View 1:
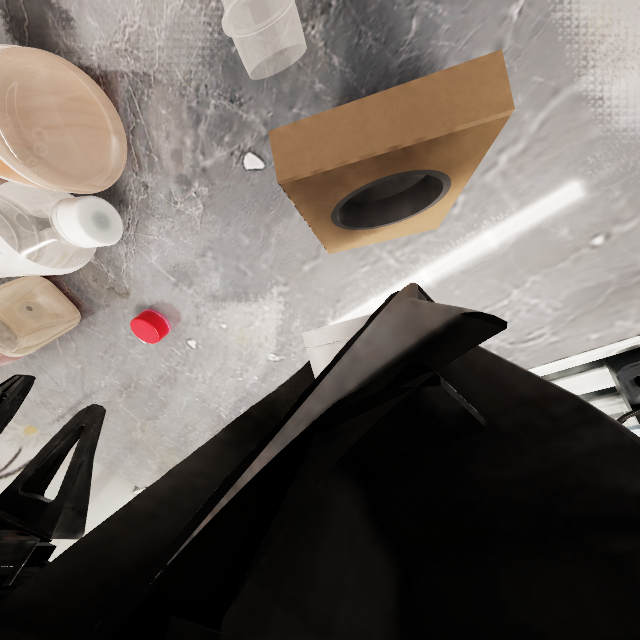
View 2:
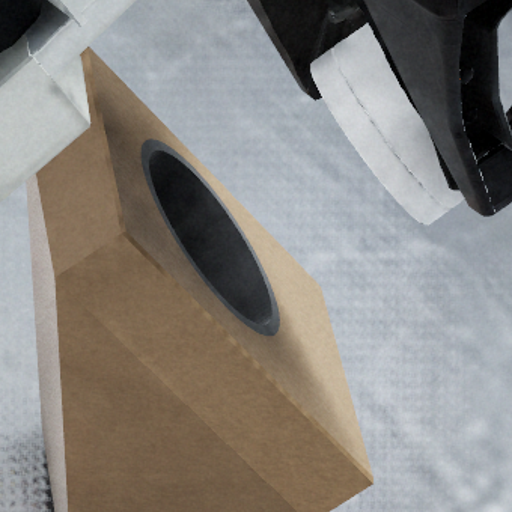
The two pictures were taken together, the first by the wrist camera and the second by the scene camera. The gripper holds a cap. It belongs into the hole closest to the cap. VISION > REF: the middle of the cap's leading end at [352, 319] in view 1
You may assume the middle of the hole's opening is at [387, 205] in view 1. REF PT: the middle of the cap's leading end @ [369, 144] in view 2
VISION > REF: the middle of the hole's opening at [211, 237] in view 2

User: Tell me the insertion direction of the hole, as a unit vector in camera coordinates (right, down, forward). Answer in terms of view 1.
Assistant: [-0.18, -0.98, 0.04]
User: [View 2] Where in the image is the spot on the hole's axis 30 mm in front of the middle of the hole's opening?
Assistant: [360, 137]
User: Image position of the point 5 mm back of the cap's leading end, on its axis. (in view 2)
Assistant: [395, 125]
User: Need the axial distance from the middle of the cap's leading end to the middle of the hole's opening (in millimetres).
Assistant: 34.9 mm
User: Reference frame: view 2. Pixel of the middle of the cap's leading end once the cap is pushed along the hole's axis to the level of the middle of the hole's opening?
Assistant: [188, 264]
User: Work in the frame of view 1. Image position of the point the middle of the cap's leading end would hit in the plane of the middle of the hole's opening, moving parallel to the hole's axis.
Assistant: [331, 206]
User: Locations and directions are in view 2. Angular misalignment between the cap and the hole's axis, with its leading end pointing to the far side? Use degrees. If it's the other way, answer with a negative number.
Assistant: -5
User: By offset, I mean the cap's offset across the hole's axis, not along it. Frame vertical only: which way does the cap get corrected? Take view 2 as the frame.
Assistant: Toward the top
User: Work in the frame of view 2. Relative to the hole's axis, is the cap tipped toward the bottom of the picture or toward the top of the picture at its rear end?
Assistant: Up
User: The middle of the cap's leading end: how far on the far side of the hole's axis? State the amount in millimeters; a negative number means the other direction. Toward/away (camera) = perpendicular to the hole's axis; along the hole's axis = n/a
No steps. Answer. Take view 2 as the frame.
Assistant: -20.2
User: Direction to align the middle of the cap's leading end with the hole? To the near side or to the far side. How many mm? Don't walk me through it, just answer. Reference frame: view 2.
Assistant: Far side, 20.2 mm
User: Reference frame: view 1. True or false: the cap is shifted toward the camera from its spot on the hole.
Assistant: True
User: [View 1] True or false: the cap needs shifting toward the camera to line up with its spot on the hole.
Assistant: False
